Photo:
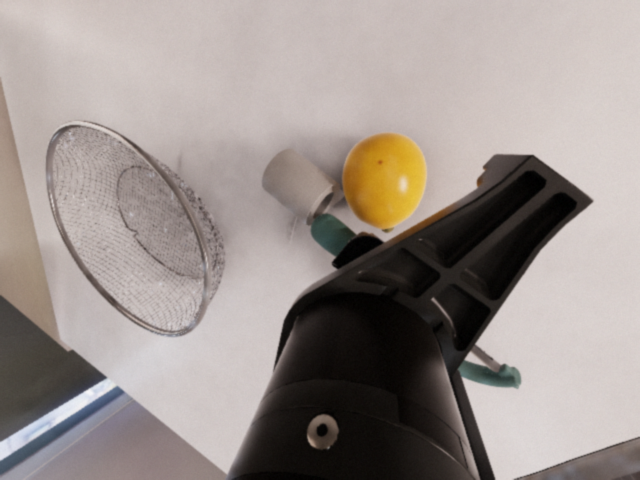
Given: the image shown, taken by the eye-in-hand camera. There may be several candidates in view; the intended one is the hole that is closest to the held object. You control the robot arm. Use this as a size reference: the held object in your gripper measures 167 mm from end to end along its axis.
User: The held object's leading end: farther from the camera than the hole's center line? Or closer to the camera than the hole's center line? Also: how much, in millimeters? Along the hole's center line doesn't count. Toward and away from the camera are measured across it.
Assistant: Unclear from this view: probably between 11 mm closer and 1 mm farther. A closer look or another angle would help.
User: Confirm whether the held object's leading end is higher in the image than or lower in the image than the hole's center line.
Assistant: Lower
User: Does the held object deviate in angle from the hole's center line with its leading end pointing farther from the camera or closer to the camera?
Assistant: Farther
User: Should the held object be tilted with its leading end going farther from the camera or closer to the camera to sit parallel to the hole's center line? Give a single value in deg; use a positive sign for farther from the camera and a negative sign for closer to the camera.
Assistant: -2
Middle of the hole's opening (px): (323, 205)
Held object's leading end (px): (314, 220)
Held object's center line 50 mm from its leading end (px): (365, 262)
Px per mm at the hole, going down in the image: 1.3
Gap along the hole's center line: 3 mm
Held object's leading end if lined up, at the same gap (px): (326, 207)
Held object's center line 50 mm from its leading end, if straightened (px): (365, 262)
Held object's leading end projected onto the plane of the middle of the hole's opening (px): (312, 218)
